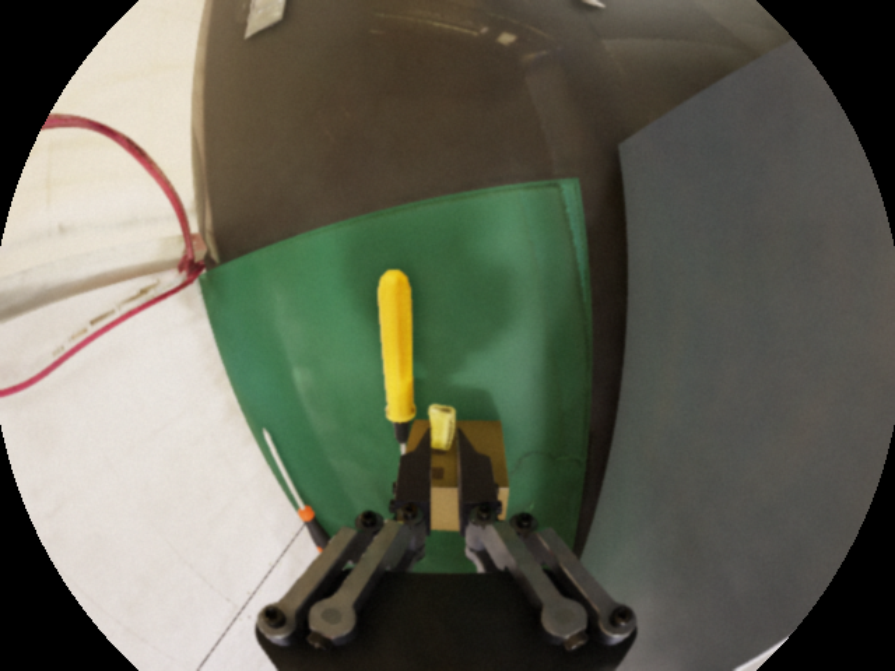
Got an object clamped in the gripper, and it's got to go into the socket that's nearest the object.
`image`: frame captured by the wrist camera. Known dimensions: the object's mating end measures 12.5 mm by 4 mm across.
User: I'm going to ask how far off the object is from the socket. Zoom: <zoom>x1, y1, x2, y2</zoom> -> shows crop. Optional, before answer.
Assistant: <zoom>390, 340, 530, 480</zoom>
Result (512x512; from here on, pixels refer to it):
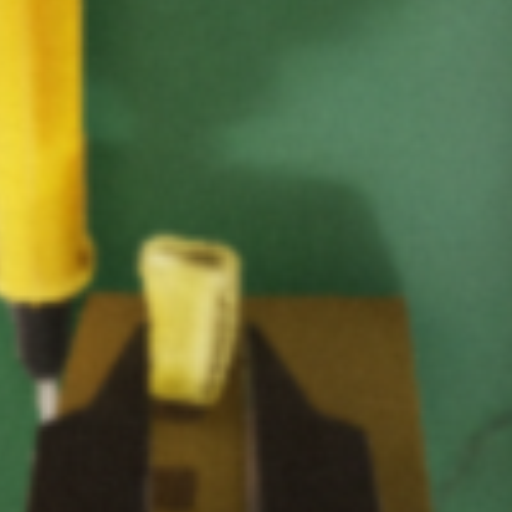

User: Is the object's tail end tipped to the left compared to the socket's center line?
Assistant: No

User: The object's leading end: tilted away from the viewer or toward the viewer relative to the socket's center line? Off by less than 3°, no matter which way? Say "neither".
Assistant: Away
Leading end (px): [181, 391]
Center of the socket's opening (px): [149, 402]
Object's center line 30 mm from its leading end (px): [194, 275]
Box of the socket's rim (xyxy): [88, 381, 208, 423]
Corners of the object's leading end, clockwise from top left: [148, 375], [217, 384], [214, 406], [145, 397]
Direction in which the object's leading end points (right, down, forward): [-0.08, 0.77, 0.63]
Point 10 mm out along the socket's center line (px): [145, 351]
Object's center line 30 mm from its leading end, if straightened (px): [170, 224]
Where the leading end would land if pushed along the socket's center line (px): [182, 403]
